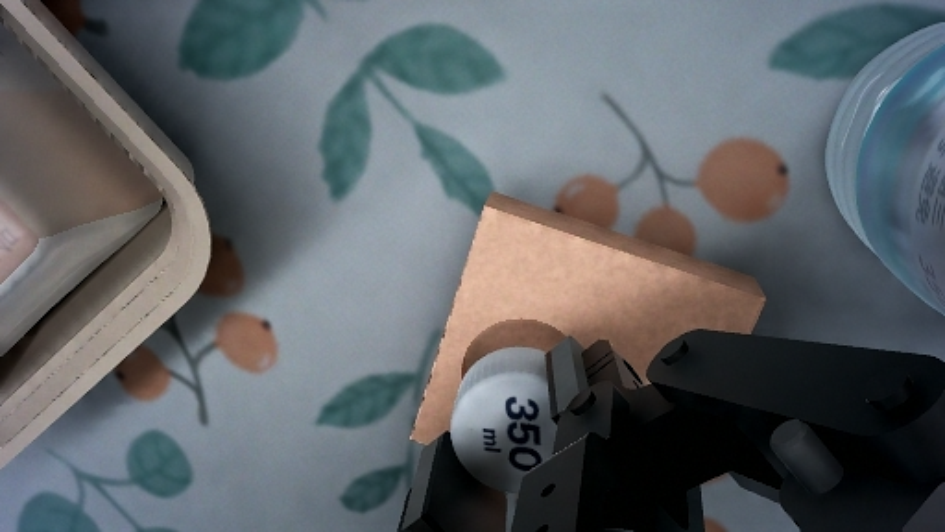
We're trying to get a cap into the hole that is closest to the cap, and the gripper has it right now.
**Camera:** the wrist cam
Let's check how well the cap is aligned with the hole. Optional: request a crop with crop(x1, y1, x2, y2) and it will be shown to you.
crop(390, 230, 670, 510)
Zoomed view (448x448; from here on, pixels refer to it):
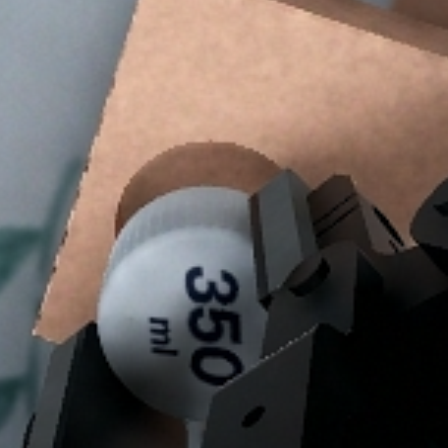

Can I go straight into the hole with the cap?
Not yet. Shift the cap 4.2 mm away from the camera. Then guide it straight in.
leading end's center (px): (209, 281)
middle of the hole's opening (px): (213, 234)
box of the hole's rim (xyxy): [114, 140, 313, 323]
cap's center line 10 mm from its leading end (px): (206, 314)
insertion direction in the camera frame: [0.13, -0.31, 0.94]
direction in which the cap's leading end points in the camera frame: [0.10, -0.30, 0.95]
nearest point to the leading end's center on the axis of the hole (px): (200, 305)
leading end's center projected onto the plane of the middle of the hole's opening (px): (221, 211)
